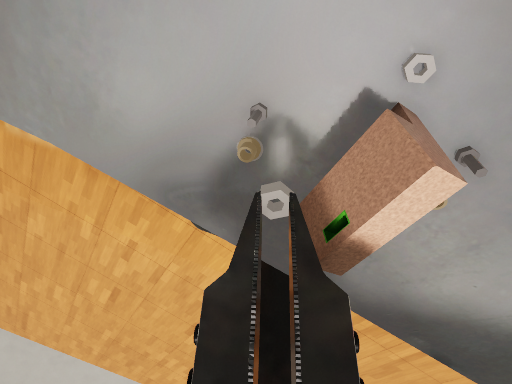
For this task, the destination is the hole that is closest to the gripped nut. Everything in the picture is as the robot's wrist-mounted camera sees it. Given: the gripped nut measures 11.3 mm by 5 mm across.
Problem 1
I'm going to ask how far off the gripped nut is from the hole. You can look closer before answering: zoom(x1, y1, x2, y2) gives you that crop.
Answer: zoom(220, 140, 380, 300)
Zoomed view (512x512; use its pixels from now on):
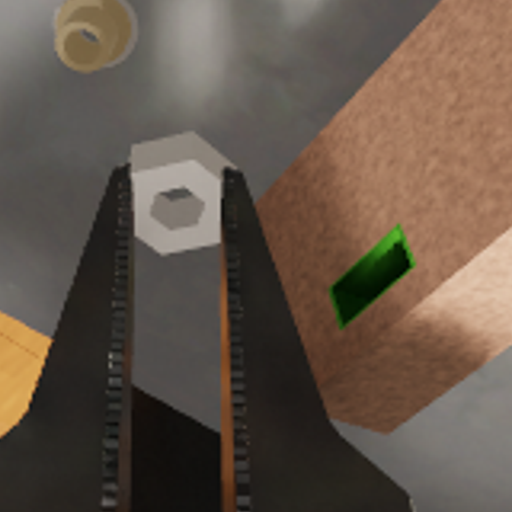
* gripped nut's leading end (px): [220, 227]
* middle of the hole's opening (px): [369, 277]
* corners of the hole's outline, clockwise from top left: [331, 287], [396, 227], [411, 266], [343, 326]
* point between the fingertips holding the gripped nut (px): [177, 158]
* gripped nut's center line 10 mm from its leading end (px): [153, 175]
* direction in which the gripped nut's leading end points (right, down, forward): [0.74, 0.57, 0.36]
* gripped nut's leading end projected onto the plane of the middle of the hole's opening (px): [384, 288]
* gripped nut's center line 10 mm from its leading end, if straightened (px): [140, 198]
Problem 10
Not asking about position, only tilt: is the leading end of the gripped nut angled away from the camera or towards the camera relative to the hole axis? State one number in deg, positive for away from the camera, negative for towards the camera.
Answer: 1
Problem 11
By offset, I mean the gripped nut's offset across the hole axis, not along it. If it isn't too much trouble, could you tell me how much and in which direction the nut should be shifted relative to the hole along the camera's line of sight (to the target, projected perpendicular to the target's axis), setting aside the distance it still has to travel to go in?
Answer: 3 mm away from the camera
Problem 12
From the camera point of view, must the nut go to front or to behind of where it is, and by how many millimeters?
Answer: To behind, 3 mm
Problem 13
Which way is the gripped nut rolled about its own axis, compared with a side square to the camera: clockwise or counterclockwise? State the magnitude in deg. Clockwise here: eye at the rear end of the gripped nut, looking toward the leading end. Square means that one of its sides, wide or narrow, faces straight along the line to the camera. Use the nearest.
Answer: clockwise, 29°
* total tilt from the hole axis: 15°
